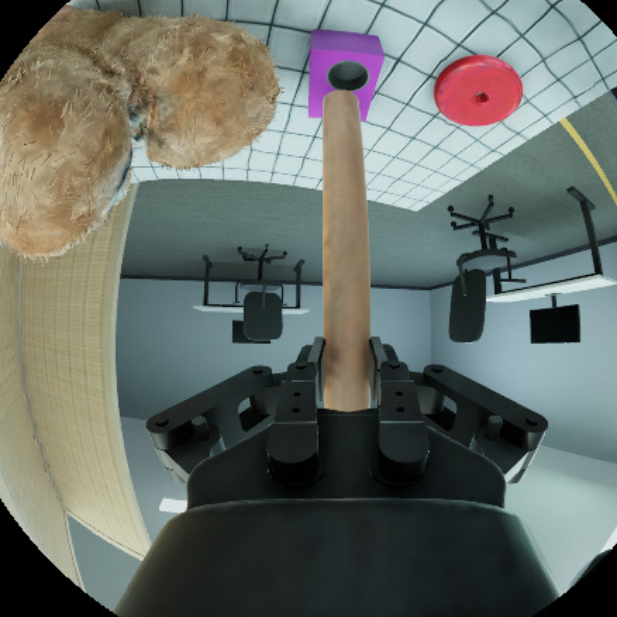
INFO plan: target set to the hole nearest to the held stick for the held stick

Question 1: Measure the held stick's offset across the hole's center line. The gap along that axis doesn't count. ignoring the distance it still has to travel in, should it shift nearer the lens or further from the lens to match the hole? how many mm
nearer the lens, 7.3 mm

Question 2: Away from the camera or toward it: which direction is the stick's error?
Away from the camera.

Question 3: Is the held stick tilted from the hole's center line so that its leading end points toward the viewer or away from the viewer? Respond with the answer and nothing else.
Toward

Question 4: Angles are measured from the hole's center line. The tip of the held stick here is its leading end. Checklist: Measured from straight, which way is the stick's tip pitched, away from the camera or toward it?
The tip is pitched 3° toward the camera.
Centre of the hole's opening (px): [348, 76]
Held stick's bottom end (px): [340, 101]
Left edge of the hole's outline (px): [328, 78]
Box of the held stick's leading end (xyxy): [322, 88, 358, 112]
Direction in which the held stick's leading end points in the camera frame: [-0.01, -1.00, 0.08]
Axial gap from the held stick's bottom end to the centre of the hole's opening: 23.6 mm
